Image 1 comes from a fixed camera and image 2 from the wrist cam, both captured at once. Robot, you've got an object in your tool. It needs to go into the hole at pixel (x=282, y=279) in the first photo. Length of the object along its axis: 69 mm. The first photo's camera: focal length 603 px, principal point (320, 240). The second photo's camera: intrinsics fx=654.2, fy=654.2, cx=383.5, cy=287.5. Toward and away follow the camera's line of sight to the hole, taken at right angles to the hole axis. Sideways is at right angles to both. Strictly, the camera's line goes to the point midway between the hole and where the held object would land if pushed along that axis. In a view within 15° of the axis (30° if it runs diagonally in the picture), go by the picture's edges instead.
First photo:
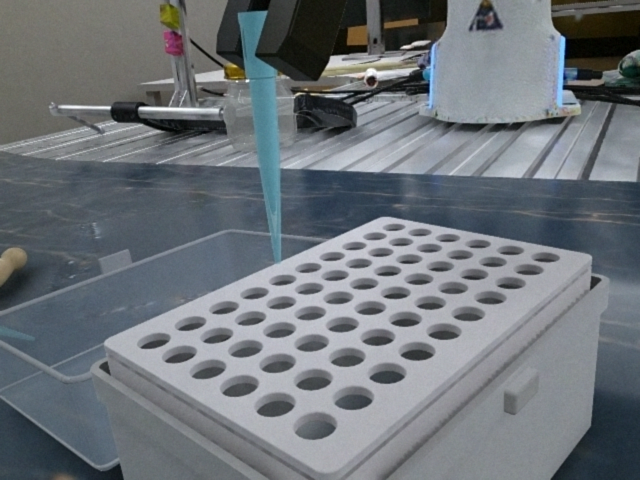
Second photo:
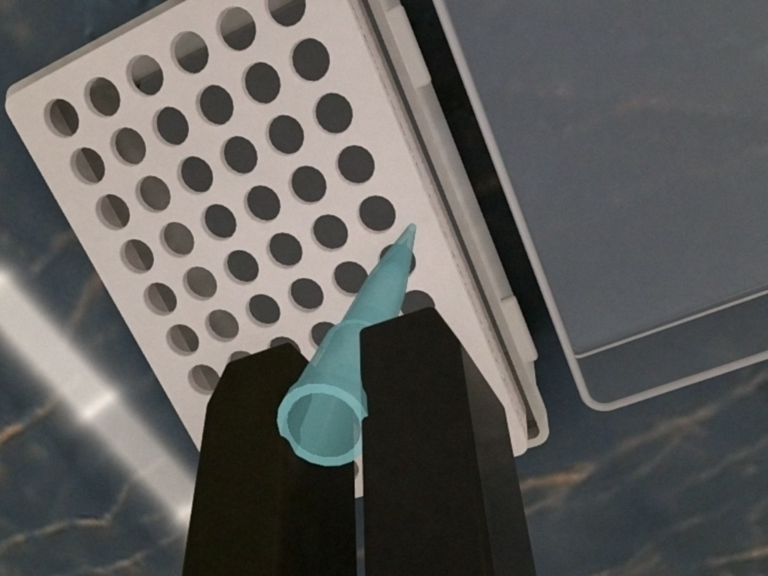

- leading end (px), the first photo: (278, 263)
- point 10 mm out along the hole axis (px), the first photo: (278, 246)
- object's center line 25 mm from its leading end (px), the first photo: (270, 180)
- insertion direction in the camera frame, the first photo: [0.08, 0.94, 0.34]
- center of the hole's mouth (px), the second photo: (376, 214)
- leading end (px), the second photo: (412, 227)
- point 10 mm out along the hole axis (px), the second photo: (366, 227)
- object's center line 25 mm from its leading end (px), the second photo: (392, 270)
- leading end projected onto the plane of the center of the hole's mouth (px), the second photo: (413, 224)
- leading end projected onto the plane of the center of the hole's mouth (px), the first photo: (278, 270)

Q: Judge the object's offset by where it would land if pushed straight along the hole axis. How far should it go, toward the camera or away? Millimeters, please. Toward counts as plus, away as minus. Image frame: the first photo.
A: +8 mm

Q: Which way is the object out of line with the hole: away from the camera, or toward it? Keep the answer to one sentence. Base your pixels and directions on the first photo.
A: It is out of line away from the camera.

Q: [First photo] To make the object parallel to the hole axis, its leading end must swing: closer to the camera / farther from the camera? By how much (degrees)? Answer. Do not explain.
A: 0.1° farther

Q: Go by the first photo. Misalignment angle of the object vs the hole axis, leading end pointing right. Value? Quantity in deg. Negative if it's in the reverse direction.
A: -1.2

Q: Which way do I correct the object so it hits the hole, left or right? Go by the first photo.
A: right

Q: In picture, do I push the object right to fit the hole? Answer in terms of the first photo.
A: Yes

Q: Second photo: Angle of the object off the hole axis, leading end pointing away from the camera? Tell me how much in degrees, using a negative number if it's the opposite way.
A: -1.2

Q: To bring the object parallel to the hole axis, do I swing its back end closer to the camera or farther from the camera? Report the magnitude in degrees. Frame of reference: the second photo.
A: 1.2° closer
